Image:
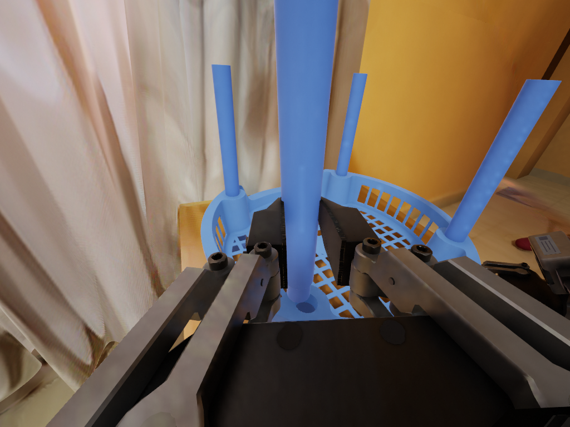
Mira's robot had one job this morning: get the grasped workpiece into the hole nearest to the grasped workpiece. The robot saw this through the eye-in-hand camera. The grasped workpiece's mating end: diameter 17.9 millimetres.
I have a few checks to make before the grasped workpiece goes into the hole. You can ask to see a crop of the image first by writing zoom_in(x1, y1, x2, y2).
zoom_in(220, 230, 350, 360)
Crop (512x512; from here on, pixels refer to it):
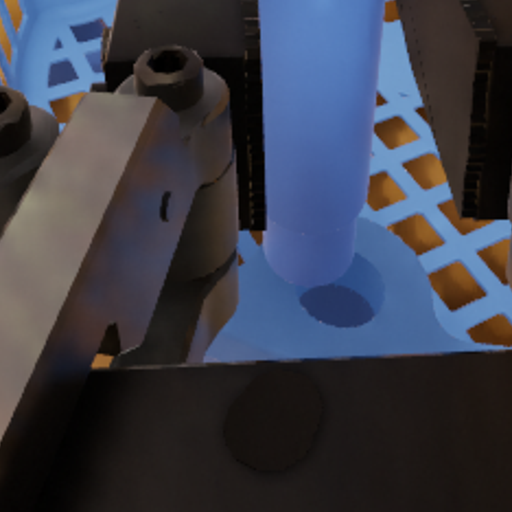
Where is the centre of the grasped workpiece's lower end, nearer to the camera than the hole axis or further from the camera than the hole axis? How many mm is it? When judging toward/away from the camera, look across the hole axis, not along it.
3 mm nearer
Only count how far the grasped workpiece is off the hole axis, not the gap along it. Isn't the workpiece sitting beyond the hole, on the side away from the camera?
No
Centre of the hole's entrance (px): (339, 286)
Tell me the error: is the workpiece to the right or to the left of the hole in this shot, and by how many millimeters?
To the left, 7 millimeters
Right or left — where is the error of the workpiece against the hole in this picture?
Left
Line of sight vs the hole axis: 37 degrees
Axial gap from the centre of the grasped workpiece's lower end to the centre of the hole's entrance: 15 mm
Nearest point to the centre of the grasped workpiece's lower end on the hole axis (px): (346, 240)
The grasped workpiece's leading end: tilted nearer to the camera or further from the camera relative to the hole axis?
Further
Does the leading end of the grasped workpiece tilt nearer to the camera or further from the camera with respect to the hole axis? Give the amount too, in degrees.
6 degrees further
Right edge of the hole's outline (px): (384, 294)
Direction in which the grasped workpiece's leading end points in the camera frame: [0.02, 0.79, 0.61]
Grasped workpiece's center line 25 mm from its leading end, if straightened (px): (319, 158)
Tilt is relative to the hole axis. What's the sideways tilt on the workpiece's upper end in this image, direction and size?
Left, 3°
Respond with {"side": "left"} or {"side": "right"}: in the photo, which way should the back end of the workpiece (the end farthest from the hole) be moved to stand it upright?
{"side": "right"}
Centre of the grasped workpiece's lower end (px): (308, 247)
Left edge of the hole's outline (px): (295, 278)
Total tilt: 6 degrees
